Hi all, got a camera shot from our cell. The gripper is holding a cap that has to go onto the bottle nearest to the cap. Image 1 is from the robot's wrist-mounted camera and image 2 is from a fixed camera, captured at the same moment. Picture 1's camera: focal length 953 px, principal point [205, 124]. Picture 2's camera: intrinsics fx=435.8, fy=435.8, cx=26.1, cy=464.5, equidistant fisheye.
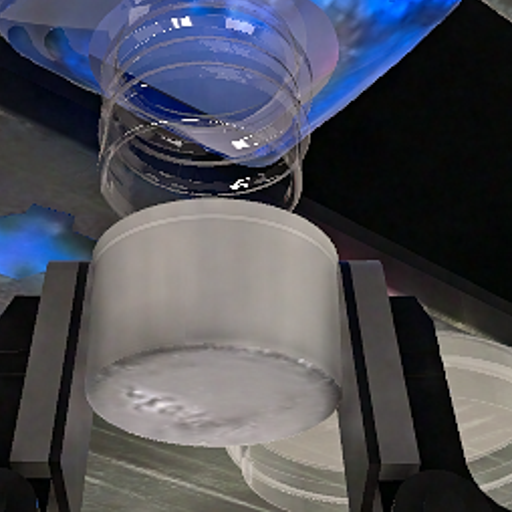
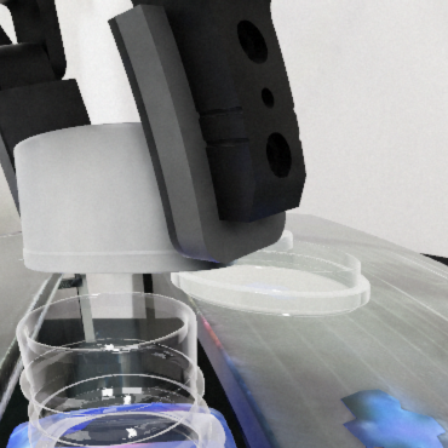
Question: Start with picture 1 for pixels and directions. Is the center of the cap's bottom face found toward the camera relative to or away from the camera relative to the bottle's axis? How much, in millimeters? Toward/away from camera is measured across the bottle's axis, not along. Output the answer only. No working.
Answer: 10 mm away

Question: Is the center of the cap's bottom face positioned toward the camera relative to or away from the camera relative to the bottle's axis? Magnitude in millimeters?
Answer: 10 mm away

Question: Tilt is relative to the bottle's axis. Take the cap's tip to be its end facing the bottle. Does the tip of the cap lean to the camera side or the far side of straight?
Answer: It leans to the camera side, by 4°.

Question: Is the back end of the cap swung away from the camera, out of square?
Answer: Yes
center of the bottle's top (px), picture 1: [198, 188]
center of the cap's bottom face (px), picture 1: [214, 266]
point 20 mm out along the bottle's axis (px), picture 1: [194, 291]
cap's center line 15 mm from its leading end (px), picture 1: [213, 350]
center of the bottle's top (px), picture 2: [105, 314]
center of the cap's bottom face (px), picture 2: [131, 257]
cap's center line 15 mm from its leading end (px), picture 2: [125, 181]
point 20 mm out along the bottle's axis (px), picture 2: [89, 206]
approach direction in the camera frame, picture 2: [0.19, 0.79, 0.58]
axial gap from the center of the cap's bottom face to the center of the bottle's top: 9 mm
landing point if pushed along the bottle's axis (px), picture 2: [135, 299]
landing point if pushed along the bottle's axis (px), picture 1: [215, 224]

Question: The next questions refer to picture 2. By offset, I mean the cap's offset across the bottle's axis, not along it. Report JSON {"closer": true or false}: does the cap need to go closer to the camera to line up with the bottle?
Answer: {"closer": true}

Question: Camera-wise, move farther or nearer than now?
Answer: Nearer
